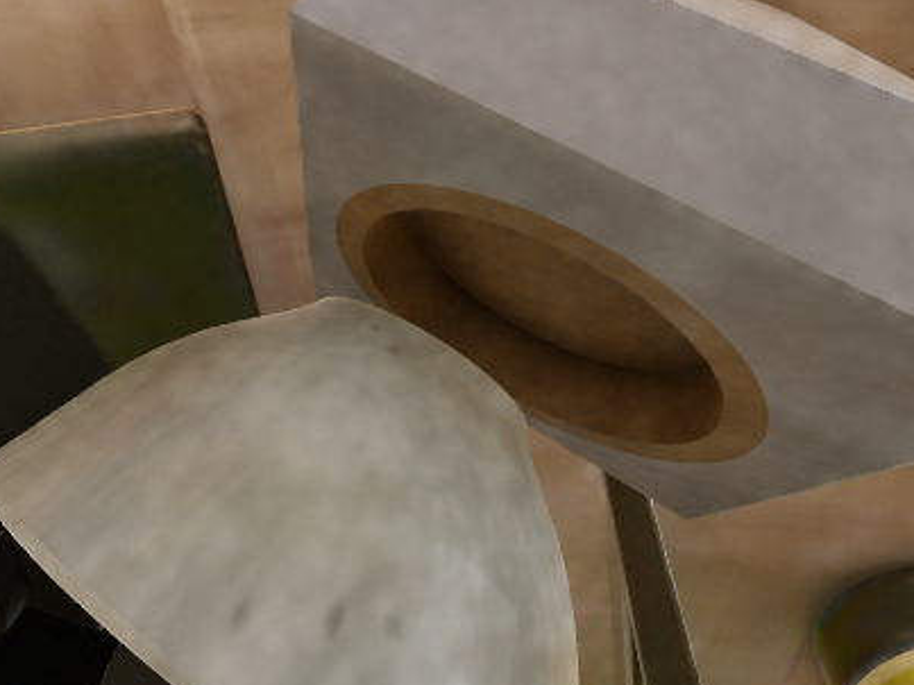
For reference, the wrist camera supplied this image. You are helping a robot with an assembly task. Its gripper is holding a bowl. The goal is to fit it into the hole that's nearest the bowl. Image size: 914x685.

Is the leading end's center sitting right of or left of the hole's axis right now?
Left

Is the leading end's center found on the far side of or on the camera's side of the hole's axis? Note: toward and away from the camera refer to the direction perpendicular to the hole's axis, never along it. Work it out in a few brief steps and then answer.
Leading end at (416, 368), hole at (522, 335)
Gap along the axis ≈ 22.9 mm
Pushed straight in, it lands at (466, 280)
Its miss has a component of 19.5 px towards the camera
Scale that way ≈ 1.75 px/mm
Offset = 19.5 / 1.75 = 11.1 mm
Answer: Camera's side

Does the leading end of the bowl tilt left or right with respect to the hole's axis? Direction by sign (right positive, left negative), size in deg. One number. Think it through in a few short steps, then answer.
Leading end at (416, 368)
50 mm back along its center line: (277, 612)
If it were straight, that would be at (277, 613)
The difference has a component of 1.0 px left
At about 5.82 px/mm, that's 1.0 / 5.82 = 0.2 mm
Its back end leans asin(0.2 / 50) = 0° that way
Answer: 0

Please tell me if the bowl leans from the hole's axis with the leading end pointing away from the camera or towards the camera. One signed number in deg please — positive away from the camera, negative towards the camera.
-2

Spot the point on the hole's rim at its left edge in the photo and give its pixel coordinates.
(362, 243)

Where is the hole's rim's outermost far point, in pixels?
(488, 384)

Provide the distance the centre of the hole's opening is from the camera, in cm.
17.3 cm
